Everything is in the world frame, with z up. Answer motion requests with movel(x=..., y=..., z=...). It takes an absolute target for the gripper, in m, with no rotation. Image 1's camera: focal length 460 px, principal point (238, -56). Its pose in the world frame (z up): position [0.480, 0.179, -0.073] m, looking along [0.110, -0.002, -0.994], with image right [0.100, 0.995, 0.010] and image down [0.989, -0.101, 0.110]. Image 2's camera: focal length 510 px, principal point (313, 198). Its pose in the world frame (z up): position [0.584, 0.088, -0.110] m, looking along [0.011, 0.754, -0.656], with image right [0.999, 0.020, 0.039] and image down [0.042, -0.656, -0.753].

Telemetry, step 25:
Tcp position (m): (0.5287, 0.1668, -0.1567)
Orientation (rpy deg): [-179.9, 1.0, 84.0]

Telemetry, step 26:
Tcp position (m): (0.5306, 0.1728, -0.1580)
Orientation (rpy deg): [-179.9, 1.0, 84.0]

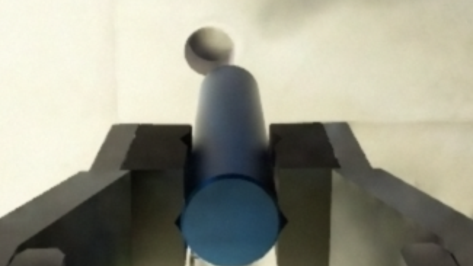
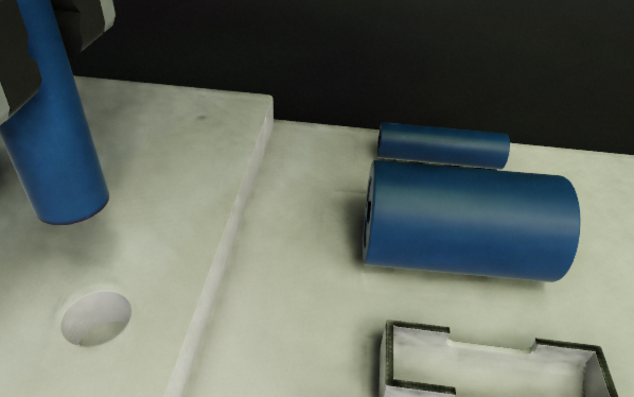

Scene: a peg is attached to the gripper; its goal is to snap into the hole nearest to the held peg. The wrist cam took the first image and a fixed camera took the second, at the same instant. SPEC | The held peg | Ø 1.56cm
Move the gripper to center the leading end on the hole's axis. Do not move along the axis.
movel(x=0.5302, y=0.1660, z=-0.1580)
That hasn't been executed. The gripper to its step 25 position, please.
movel(x=0.5287, y=0.1668, z=-0.1567)
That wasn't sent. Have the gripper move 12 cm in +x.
movel(x=0.6506, y=0.1728, z=-0.1580)
